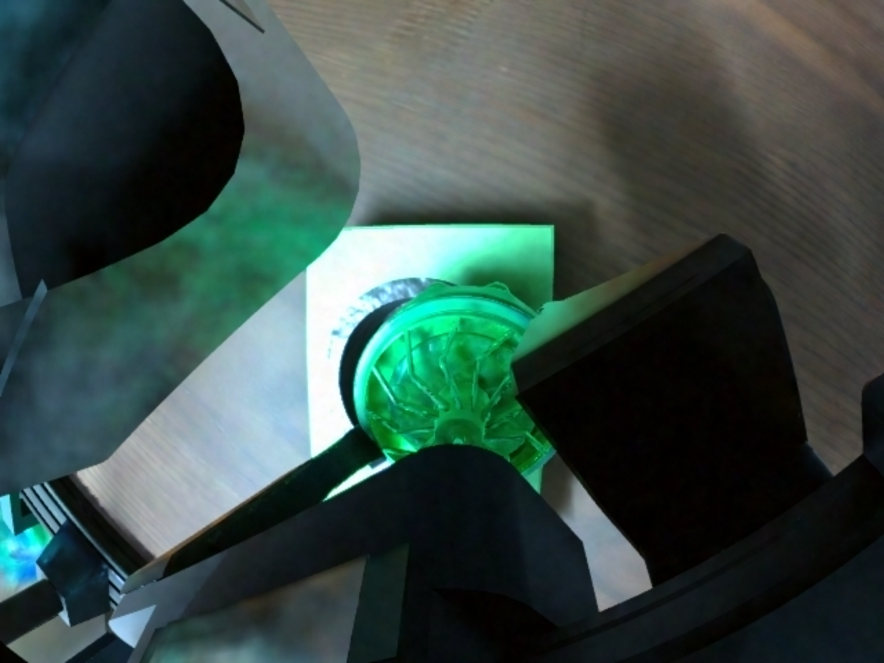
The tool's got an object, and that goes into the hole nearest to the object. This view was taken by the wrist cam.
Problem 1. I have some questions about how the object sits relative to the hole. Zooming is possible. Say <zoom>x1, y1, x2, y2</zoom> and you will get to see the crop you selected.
<zoom>270, 110, 810, 650</zoom>
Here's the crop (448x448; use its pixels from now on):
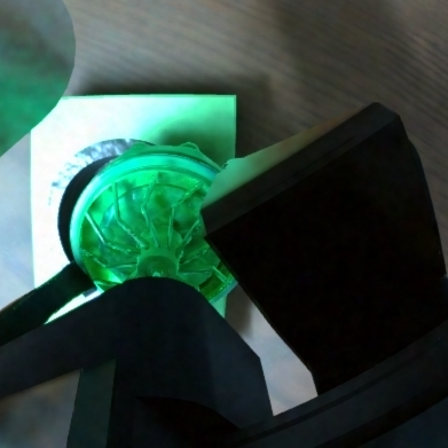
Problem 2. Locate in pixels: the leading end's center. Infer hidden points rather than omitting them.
(164, 212)
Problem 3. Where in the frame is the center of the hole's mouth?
(123, 228)
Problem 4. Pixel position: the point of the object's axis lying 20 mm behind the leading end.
(160, 243)
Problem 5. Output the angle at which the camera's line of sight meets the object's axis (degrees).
25
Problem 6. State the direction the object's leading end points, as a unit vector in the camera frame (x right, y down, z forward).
[0.11, -0.35, 0.93]
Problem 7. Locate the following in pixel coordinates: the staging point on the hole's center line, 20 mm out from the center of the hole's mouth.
(104, 242)
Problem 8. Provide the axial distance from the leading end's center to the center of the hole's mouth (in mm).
7
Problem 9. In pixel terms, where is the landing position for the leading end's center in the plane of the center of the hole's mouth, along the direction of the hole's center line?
(168, 208)
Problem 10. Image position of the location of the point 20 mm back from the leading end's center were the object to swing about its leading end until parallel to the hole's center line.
(151, 225)
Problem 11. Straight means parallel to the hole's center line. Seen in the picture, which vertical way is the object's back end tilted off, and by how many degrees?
Down, 15°
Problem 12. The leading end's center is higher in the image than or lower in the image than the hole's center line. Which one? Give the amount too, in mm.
8 mm higher
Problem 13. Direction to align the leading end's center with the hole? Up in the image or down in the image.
Down
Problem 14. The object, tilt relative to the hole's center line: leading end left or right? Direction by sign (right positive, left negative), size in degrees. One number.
-7
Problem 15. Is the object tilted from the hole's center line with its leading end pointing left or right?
Left
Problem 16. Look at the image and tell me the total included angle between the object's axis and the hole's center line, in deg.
16
